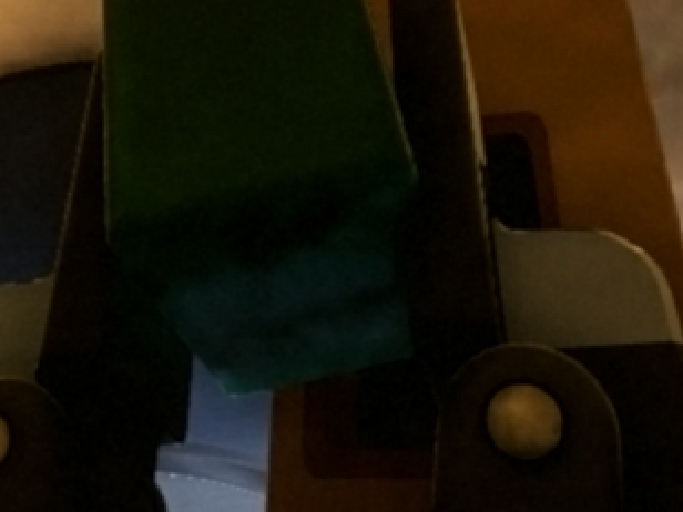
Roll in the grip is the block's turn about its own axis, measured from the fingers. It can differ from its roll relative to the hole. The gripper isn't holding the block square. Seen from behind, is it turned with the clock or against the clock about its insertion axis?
It's turned against the clock.
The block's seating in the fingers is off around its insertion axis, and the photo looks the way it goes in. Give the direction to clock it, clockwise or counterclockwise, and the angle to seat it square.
clockwise, 9.8°
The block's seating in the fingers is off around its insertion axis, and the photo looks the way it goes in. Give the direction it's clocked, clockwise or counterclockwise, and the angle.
counterclockwise, 9.8°
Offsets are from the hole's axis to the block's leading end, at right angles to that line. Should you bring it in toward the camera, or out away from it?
In toward the camera
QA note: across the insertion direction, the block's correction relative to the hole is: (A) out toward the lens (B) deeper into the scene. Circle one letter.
A
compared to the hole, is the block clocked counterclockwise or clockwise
counterclockwise
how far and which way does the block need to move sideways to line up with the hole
11.0 mm right
